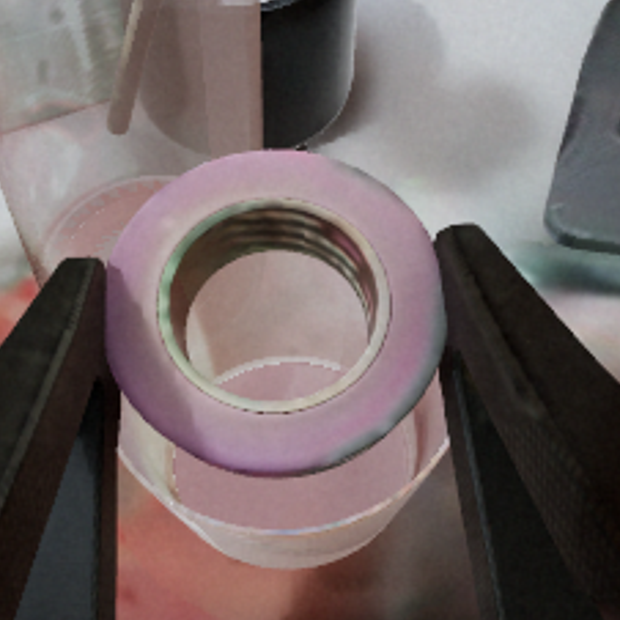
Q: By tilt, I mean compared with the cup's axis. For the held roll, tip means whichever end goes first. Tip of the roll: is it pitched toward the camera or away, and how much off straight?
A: Away, 13°

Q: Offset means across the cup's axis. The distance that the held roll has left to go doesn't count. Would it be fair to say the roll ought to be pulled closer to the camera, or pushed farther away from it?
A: pulled

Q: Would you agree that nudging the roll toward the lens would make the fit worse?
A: No

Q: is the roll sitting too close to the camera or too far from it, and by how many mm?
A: too far from the camera, 1.2 mm
